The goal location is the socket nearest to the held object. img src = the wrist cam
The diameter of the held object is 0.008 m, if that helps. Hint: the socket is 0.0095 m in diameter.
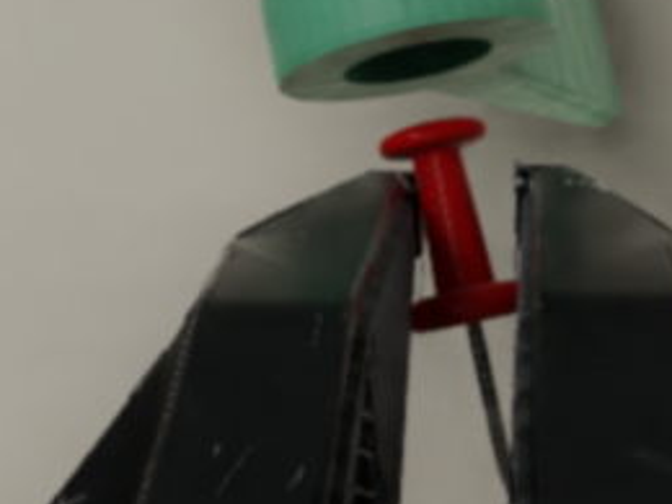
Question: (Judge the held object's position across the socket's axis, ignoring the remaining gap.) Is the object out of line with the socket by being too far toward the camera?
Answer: No
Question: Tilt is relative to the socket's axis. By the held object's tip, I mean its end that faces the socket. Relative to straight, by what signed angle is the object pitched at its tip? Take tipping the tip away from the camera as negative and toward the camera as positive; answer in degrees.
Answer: +3.7°
